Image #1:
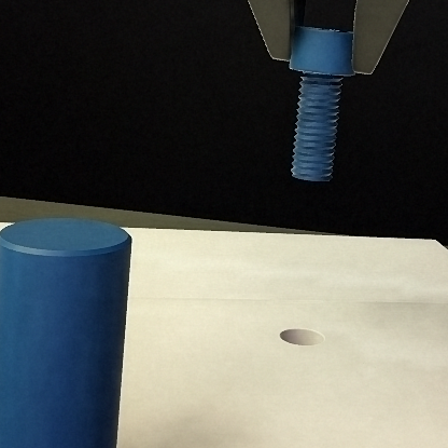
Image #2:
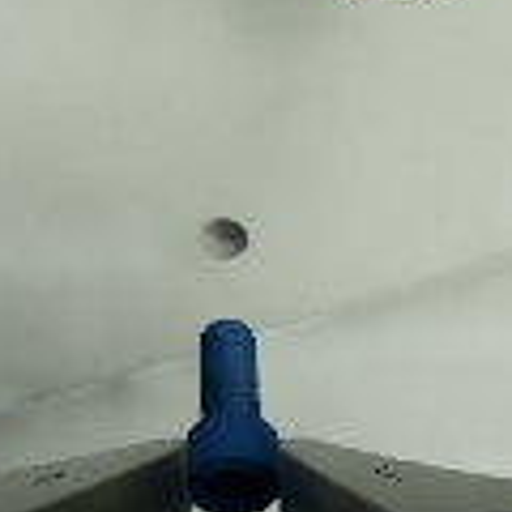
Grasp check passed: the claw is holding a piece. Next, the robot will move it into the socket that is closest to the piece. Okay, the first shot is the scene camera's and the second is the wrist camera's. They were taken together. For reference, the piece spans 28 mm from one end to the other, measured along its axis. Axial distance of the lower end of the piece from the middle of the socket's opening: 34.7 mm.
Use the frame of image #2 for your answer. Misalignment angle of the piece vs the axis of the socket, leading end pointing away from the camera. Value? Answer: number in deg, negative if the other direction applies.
-0.5

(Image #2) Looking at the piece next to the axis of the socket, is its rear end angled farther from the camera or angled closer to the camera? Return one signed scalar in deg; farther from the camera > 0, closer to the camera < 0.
0.5

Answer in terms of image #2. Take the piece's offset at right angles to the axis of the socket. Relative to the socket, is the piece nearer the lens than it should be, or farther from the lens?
Nearer

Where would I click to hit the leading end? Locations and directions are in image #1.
(311, 177)

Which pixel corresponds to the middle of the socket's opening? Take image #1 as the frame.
(302, 336)

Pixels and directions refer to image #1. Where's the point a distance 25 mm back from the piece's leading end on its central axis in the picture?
(325, 47)

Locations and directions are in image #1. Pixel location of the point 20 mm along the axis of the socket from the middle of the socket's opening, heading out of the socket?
(311, 241)

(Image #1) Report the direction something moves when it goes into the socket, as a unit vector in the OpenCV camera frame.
[-0.10, 0.99, 0.10]

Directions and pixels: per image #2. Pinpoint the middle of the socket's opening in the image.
(221, 240)

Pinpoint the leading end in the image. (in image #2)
(227, 339)

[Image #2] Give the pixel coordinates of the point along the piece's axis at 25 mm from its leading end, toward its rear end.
(232, 469)

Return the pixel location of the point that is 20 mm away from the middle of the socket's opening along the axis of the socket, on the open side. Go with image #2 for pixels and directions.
(225, 315)

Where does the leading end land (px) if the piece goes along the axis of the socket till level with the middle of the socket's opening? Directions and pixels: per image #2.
(221, 203)

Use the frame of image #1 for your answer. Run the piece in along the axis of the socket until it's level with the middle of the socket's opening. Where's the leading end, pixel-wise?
(294, 350)

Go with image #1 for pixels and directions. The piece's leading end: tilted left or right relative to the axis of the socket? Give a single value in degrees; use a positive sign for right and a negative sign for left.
-0.5
